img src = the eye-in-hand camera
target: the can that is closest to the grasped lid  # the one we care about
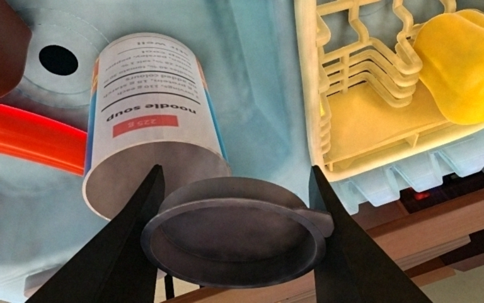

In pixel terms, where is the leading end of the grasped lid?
(234, 225)
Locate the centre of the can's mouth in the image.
(162, 189)
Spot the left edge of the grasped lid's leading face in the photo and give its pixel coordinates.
(159, 224)
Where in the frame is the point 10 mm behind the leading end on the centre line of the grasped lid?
(233, 249)
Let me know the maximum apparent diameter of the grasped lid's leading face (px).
153 px
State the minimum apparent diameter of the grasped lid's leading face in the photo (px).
83 px
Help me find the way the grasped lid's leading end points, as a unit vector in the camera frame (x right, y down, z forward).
[0.02, -0.71, 0.70]
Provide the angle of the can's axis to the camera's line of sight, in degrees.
54.1°
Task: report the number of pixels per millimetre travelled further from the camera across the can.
1.4
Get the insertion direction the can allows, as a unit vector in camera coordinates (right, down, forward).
[-0.25, -0.73, 0.64]
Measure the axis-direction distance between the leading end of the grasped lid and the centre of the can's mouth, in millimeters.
25.5 mm
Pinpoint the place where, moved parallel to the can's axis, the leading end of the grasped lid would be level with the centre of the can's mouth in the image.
(221, 174)
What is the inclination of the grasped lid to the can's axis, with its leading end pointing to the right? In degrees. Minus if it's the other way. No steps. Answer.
15.4
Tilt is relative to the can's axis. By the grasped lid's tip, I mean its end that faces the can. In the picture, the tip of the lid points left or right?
right
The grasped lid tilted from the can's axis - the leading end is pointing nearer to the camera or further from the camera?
Further
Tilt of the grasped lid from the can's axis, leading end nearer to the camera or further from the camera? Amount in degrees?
Further, 3.6°
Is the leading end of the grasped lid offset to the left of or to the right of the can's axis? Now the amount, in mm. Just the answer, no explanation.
Right, 26.2 mm
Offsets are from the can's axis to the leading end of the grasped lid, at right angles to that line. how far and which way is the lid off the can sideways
26.2 mm right
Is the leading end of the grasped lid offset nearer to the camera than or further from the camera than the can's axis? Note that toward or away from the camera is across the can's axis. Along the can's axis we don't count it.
Nearer
